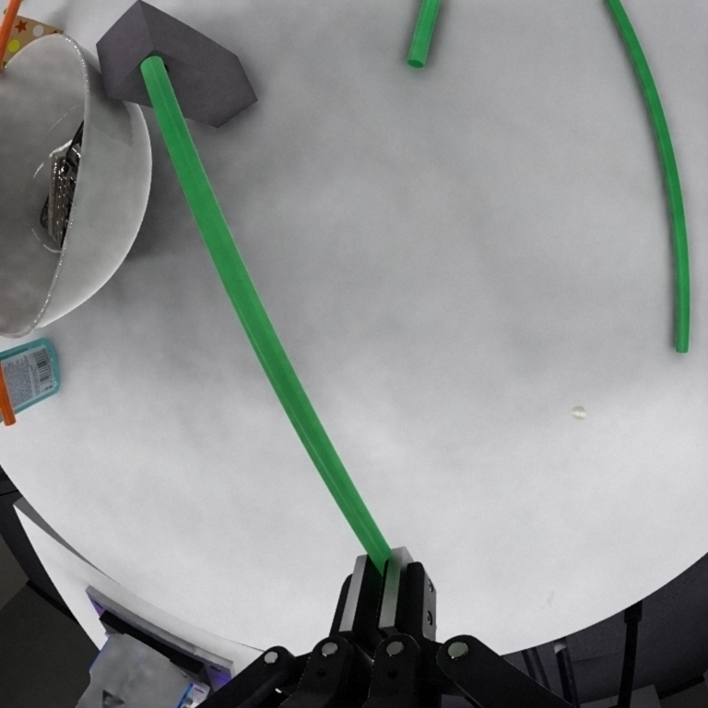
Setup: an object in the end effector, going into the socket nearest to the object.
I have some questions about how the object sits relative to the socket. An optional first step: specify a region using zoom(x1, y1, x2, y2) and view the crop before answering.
zoom(90, 10, 190, 110)
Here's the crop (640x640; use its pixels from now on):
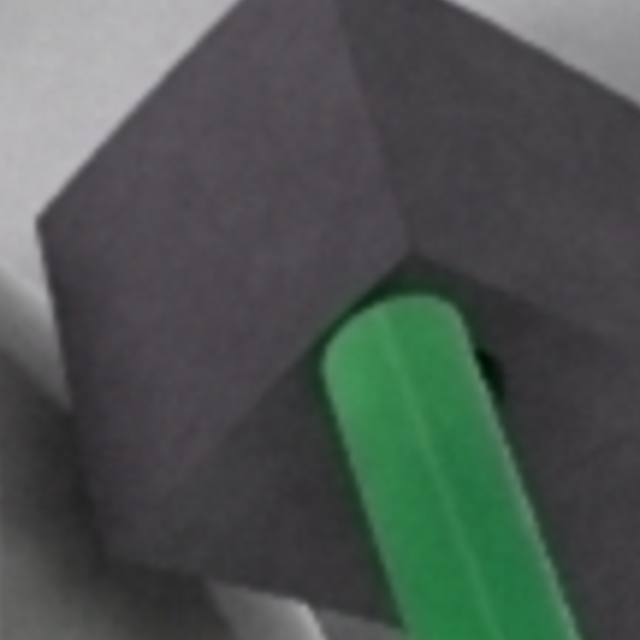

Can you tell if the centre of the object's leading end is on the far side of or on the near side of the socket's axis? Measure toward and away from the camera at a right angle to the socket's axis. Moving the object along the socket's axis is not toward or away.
Near side

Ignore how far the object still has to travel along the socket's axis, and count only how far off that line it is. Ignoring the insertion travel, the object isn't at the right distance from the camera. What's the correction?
Move it farther from the camera.

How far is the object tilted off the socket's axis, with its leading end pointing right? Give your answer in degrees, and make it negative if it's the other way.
-1

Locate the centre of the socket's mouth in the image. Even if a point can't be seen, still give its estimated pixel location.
(424, 406)

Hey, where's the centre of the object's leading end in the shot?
(392, 347)

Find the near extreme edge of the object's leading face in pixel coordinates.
(378, 303)

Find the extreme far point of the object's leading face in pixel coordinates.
(406, 389)

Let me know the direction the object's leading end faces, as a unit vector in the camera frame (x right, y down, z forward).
[-0.42, -0.89, -0.17]

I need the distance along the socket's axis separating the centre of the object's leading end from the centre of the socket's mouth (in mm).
2 mm

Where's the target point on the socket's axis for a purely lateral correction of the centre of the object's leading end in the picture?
(431, 428)

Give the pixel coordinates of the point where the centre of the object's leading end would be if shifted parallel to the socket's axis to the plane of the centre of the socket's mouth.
(385, 324)
